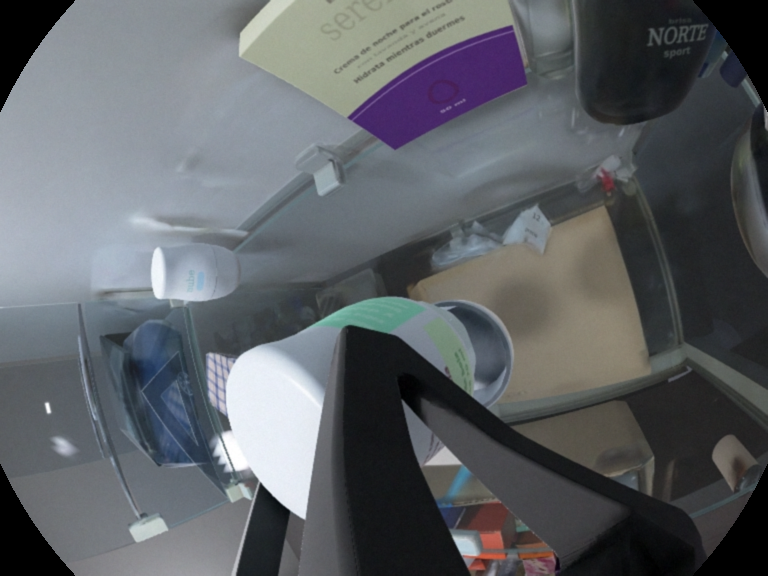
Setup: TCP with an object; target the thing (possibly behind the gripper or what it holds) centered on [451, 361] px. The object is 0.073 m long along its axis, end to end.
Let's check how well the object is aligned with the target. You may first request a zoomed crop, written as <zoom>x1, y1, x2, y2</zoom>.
<zoom>210, 210, 570, 570</zoom>
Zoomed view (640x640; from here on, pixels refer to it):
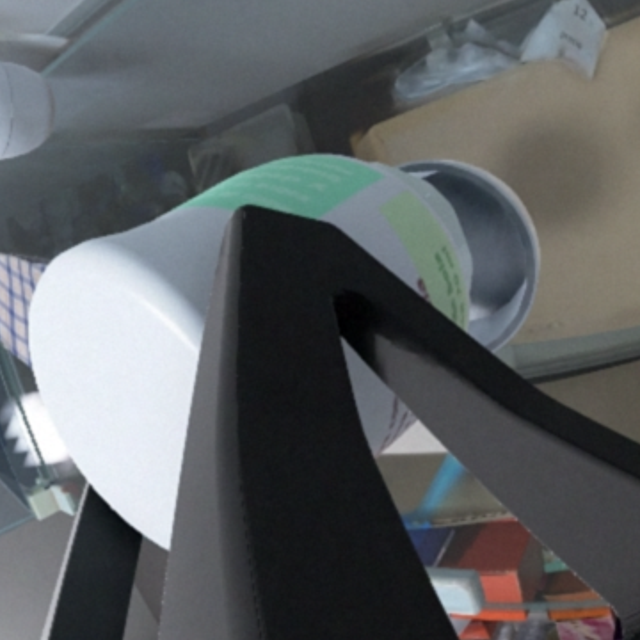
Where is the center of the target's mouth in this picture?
x=429, y=269
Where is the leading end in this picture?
x=373, y=261
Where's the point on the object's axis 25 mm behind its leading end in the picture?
x=320, y=301
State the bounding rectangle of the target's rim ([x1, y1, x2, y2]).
[342, 171, 525, 357]
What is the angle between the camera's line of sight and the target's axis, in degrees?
24
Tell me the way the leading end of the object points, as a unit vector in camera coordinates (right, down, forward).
[0.49, -0.09, 0.86]
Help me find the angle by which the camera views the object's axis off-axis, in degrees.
29
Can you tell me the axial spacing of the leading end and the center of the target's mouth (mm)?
13.5
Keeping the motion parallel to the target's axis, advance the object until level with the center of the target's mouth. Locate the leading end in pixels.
x=395, y=248
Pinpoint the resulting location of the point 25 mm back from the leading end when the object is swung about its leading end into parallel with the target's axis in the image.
x=316, y=294
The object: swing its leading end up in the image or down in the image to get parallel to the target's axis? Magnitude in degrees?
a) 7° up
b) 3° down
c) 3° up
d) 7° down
b
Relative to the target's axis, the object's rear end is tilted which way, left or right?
Right
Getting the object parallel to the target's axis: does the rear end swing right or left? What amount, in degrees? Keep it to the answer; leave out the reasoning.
2° left
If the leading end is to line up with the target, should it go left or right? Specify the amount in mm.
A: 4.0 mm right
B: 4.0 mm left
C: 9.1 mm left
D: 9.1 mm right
D
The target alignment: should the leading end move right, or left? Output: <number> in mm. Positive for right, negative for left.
+9.1
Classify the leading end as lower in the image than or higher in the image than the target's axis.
Higher
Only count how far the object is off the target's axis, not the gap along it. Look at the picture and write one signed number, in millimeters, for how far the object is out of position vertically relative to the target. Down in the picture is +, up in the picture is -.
-4.3 mm
